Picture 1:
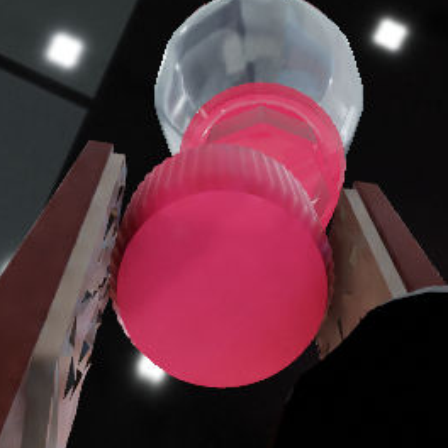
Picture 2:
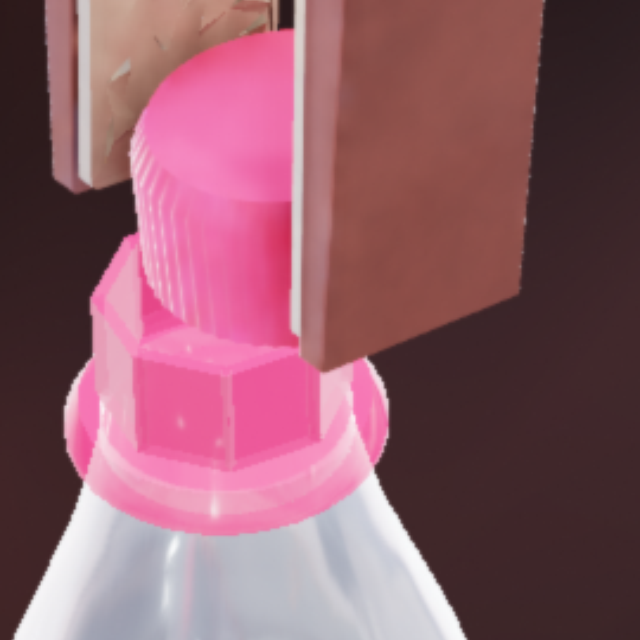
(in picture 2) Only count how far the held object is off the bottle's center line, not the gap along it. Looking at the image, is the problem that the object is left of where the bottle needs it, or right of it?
It's right of it.
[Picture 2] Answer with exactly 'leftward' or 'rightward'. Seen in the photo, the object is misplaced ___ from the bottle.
rightward
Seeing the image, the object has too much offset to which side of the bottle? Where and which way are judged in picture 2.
The right
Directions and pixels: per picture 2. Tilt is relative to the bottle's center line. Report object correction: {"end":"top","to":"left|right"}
{"end":"top","to":"right"}
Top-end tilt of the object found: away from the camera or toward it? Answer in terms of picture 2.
The top end is tilted 2° away from the camera.
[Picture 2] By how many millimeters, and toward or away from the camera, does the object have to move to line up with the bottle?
1.6 mm away from the camera.
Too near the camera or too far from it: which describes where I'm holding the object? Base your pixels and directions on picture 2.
Too near the camera.
